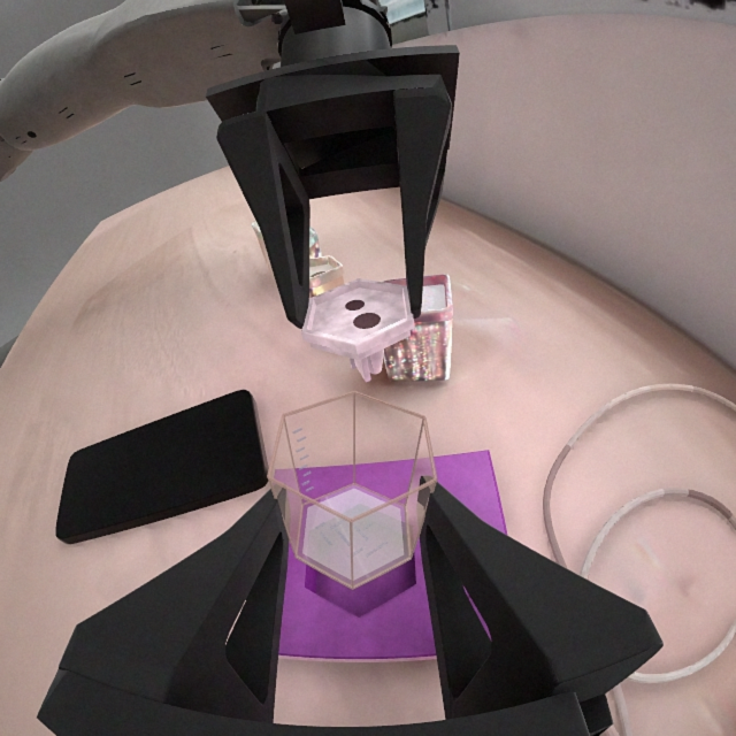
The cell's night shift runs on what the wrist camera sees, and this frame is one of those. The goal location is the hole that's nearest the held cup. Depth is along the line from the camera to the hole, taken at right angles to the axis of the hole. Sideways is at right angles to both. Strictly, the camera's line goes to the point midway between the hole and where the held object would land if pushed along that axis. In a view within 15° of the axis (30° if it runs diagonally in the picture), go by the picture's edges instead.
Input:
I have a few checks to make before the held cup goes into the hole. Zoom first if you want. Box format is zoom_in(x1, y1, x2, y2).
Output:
zoom_in(230, 370, 530, 670)
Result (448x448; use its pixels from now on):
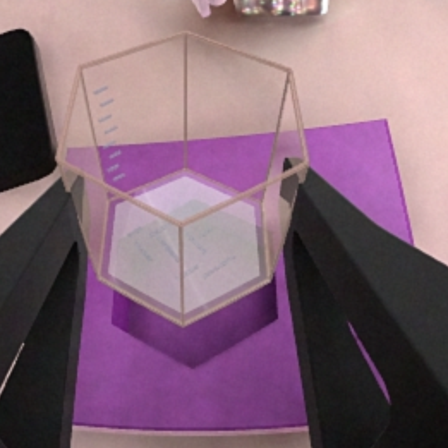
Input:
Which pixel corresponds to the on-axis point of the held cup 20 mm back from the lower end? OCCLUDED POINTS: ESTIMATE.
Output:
[184, 191]
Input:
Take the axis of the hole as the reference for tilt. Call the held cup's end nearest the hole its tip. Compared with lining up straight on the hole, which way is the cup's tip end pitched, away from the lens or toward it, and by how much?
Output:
Toward the lens, 4°
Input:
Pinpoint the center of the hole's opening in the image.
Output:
[193, 279]
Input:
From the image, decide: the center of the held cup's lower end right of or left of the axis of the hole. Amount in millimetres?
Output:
right, 2.4 mm
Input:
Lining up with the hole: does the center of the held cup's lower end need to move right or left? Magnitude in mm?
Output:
left, 2.4 mm
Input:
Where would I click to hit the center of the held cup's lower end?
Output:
[184, 242]
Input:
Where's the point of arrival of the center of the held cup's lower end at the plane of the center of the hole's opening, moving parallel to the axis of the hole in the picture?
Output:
[193, 259]
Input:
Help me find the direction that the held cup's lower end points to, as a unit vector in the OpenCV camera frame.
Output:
[-0.02, 0.83, 0.55]
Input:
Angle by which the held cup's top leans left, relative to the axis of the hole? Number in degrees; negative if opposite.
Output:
-13
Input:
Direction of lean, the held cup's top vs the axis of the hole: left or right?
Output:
right
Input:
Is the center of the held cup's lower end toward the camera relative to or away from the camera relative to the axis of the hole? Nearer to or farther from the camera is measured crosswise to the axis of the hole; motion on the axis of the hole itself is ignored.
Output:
away
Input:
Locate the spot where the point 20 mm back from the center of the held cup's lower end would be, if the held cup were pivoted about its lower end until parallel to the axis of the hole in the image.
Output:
[166, 205]
